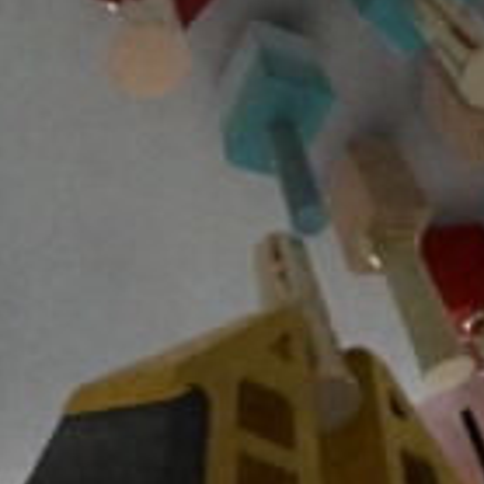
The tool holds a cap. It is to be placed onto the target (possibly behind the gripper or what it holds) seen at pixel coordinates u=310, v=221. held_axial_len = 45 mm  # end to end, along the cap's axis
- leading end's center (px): (279, 255)
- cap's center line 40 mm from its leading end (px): (313, 386)
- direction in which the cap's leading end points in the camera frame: [-0.18, -0.49, 0.85]
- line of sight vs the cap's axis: 37°
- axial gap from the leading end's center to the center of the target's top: 5.6 mm
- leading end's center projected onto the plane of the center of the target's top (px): (274, 238)
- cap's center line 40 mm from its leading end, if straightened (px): (318, 404)

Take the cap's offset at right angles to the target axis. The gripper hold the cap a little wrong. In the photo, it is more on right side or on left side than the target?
Left side

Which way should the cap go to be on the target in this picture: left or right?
right

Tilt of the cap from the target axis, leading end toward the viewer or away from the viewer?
away

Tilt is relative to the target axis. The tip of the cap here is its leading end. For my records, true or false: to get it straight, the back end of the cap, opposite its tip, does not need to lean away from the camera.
False

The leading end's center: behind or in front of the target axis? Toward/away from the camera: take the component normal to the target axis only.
behind
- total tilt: 8°
